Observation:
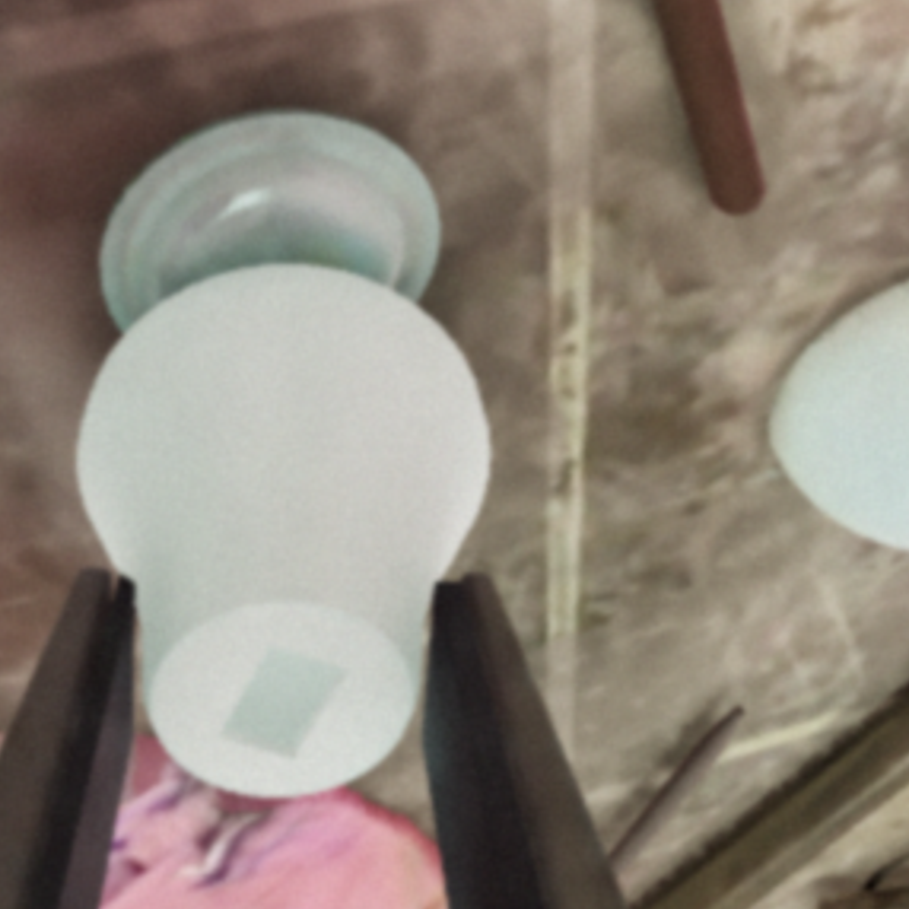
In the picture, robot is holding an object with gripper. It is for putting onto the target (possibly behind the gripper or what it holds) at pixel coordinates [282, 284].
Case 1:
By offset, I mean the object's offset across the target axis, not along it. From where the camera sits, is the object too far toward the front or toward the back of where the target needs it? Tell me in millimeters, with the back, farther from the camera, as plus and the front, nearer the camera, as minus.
+20.9 mm
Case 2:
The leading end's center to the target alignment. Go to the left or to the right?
right
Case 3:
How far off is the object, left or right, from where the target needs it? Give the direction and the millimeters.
4.4 mm left
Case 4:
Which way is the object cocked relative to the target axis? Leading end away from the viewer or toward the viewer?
away
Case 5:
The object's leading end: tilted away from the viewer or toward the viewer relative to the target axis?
away
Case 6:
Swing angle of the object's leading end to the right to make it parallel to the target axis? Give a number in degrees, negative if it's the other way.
-8
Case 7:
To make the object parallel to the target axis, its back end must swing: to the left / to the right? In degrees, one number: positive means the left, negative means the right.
-8
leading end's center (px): (286, 434)
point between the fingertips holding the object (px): (284, 658)
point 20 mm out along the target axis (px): (307, 383)
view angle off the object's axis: 36°
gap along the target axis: 8.8 mm
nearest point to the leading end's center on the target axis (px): (292, 325)
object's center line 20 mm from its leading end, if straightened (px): (312, 547)
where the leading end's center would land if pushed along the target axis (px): (277, 391)
